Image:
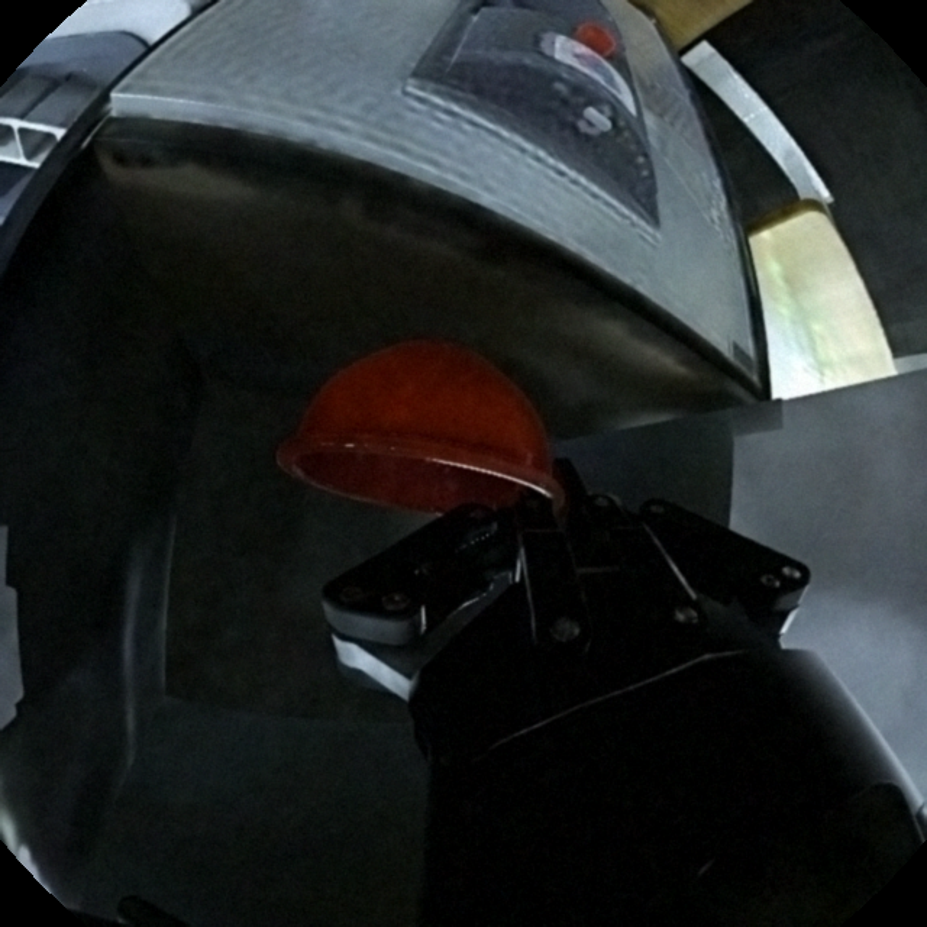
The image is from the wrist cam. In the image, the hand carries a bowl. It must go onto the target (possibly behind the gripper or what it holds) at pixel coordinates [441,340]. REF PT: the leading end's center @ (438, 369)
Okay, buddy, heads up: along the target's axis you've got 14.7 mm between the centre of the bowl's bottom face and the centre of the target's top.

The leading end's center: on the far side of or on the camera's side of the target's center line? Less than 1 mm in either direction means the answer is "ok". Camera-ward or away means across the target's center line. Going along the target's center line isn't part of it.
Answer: Camera's side
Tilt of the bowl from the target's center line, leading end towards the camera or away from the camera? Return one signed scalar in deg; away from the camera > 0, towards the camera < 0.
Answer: 6
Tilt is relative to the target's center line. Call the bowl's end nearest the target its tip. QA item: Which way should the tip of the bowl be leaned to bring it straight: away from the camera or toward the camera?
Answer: The tip should be leaned 6° toward the camera.
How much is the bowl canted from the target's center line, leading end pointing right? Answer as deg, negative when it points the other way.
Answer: -1
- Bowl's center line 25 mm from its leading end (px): (429, 424)
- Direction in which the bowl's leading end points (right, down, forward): [0.13, -0.96, 0.26]
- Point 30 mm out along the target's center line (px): (428, 404)
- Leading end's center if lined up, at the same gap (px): (435, 370)
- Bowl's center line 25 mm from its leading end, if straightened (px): (427, 426)
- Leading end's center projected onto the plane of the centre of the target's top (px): (444, 338)
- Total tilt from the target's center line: 6°
